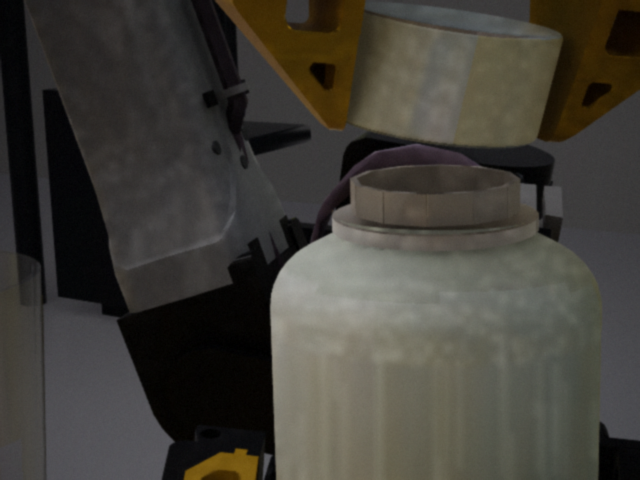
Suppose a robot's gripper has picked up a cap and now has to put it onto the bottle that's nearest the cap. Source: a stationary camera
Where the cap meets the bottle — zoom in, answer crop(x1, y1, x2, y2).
crop(310, 0, 600, 290)
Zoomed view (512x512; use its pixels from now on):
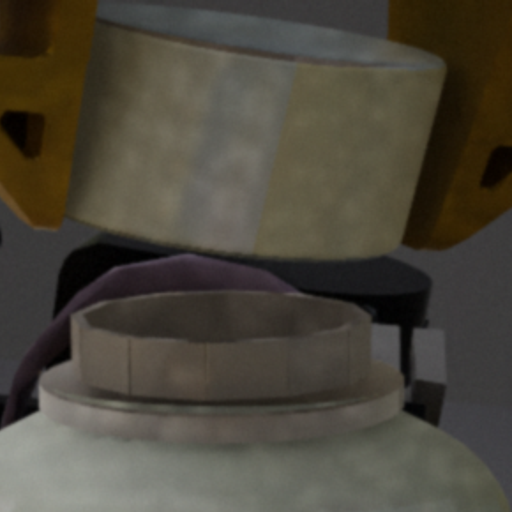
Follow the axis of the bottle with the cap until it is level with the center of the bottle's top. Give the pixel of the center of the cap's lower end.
(217, 314)
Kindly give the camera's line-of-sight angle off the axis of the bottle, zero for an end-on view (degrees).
79.9°
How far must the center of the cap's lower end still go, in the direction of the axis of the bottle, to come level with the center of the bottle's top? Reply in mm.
11.0 mm
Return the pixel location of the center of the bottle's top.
(217, 315)
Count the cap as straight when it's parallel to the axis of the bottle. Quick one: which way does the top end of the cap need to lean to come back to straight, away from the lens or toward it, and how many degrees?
Away from the lens, 2.2°
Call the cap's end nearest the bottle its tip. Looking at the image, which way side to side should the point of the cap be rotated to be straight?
Right
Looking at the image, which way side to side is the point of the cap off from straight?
Left
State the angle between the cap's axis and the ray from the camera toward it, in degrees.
80.2°
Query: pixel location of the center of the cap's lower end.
(216, 224)
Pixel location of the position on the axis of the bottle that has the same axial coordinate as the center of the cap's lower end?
(216, 224)
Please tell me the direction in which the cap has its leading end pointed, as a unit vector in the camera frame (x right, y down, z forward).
[-0.14, 0.95, 0.27]
